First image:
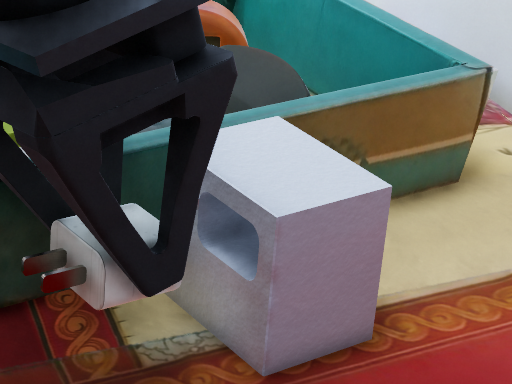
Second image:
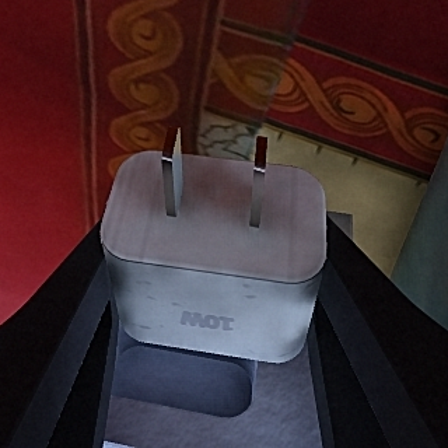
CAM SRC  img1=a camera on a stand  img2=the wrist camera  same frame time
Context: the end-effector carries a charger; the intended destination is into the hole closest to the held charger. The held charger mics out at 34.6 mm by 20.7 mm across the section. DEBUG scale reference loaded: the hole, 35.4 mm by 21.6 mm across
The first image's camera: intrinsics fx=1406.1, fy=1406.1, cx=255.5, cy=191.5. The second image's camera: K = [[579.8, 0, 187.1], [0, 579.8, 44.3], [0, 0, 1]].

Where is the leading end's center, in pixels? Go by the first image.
[155, 245]
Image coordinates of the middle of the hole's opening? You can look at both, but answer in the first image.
[227, 235]
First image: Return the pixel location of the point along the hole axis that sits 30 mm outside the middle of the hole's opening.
[151, 256]
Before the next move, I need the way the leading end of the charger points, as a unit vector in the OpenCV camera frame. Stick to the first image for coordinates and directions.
[0.80, -0.19, 0.57]
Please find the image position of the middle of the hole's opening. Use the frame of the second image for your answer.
[175, 351]
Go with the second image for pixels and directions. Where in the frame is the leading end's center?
[214, 298]
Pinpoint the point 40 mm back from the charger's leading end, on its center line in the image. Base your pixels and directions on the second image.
[215, 171]
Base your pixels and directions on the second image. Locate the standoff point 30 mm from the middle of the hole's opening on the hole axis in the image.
[170, 281]
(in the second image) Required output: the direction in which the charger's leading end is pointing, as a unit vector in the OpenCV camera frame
[0.03, 0.75, 0.66]
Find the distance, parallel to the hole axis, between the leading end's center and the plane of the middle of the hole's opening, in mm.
23.4 mm
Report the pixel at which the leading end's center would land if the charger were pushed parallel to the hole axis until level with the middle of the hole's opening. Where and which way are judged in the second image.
[212, 350]
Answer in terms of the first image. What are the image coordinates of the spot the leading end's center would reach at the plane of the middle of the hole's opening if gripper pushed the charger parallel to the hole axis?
[213, 229]
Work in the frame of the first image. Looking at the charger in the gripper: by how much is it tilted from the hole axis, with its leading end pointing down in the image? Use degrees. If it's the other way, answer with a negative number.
1
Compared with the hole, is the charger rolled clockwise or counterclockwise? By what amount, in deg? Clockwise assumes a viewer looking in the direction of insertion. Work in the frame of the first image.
counterclockwise, 1°
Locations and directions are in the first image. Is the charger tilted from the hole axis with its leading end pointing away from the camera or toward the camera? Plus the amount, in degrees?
away, 1°
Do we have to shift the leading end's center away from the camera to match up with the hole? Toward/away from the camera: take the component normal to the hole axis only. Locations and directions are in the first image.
no
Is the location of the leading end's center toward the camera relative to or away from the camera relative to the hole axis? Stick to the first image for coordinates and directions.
away
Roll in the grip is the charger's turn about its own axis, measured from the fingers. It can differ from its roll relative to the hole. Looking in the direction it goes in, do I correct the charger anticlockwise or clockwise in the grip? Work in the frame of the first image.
anticlockwise
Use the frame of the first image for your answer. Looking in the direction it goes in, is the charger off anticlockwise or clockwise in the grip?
clockwise
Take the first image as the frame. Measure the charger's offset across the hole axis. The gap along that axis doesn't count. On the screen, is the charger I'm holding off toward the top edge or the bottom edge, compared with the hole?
top
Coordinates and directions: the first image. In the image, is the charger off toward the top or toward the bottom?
Top
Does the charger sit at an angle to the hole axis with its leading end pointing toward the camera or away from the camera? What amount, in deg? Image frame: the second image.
away, 1°
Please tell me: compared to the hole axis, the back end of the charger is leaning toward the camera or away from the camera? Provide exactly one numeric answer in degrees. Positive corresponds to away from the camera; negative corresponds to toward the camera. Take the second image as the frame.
-1
